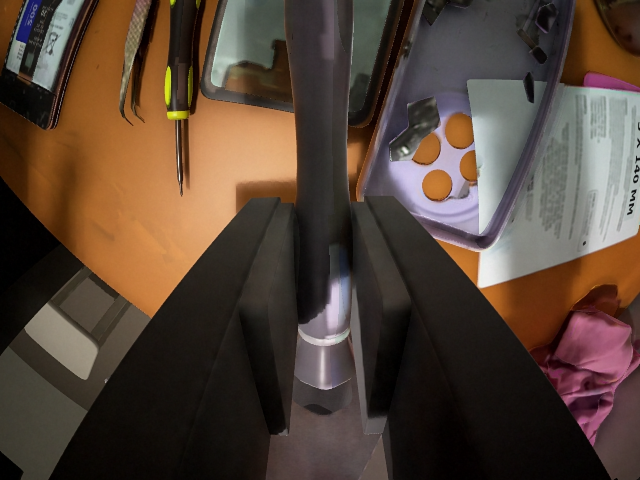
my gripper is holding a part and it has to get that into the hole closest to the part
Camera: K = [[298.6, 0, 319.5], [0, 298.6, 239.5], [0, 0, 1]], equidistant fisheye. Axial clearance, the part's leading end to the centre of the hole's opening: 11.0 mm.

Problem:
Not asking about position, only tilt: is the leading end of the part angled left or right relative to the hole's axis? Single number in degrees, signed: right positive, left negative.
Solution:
8
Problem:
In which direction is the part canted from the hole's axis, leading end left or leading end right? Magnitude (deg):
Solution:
right, 8 degrees
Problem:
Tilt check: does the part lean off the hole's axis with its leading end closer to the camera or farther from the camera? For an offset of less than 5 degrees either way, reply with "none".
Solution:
none
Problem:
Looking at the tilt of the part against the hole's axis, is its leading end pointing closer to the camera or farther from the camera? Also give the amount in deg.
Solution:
closer, 1 degree
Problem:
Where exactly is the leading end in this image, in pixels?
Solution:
[324, 367]
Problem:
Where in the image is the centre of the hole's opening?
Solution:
[321, 388]
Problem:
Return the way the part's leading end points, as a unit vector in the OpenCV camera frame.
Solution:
[0.02, 0.91, 0.41]
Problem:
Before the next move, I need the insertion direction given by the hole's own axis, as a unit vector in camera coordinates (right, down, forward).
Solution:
[-0.11, 0.89, 0.45]
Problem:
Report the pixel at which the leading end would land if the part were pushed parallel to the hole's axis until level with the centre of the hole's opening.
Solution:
[320, 389]
